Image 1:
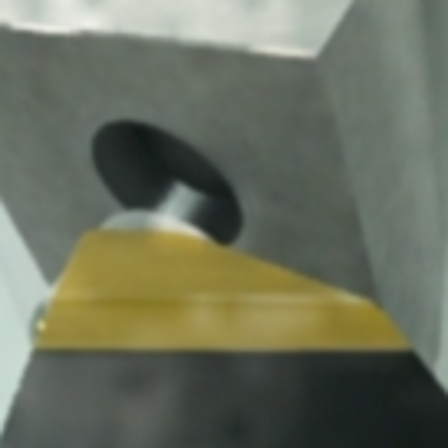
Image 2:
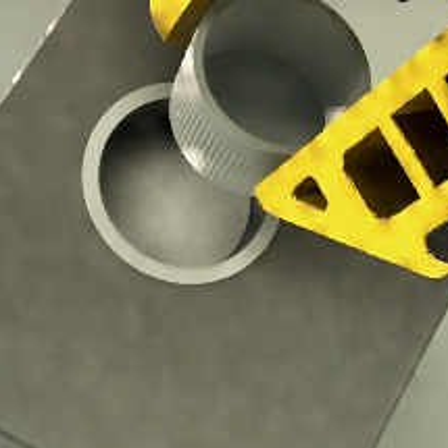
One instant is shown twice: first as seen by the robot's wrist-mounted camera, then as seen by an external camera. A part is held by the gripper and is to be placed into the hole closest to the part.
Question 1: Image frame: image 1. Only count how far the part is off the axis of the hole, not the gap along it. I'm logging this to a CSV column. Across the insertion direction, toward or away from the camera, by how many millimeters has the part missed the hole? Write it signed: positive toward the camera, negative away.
4.4
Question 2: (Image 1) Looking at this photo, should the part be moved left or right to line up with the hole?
It should be moved left.
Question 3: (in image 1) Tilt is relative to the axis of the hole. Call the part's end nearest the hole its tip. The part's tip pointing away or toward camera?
away
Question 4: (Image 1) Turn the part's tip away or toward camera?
toward
